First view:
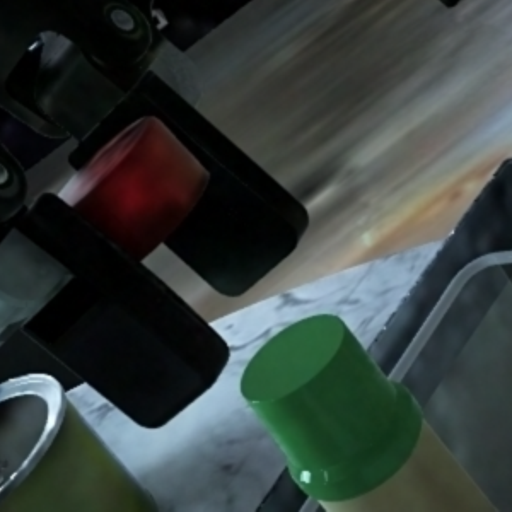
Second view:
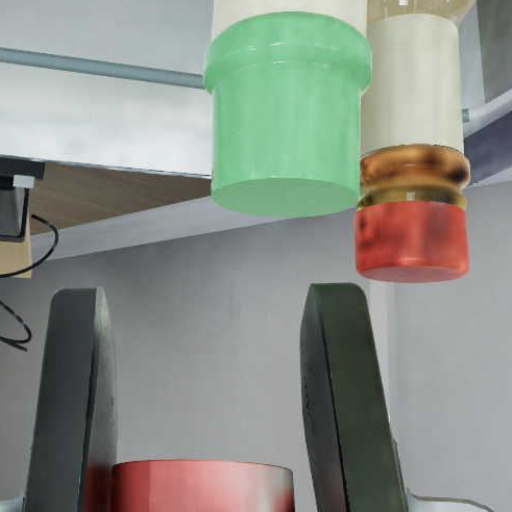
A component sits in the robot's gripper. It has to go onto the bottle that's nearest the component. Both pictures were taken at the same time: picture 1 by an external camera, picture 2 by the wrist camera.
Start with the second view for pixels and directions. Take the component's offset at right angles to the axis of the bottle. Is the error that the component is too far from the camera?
Yes

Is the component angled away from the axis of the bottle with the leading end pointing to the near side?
No

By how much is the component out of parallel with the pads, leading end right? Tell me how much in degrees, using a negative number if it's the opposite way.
2

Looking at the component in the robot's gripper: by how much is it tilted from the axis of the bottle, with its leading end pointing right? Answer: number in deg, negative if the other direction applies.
-2
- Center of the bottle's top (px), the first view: (291, 356)
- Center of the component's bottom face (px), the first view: (152, 227)
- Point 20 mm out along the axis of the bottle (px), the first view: (226, 271)
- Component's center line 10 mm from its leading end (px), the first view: (108, 182)
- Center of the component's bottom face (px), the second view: (201, 469)
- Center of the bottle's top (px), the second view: (283, 200)
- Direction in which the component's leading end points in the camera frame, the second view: [0.03, -0.90, 0.43]
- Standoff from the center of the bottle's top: 38 mm
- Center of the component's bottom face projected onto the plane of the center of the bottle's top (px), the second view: (211, 202)
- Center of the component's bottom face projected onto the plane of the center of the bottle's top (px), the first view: (283, 396)

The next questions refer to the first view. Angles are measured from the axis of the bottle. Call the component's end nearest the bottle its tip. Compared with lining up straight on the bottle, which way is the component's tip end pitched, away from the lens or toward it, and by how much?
Toward the lens, 9°

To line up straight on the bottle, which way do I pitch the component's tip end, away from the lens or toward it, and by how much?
Away from the lens, 9°
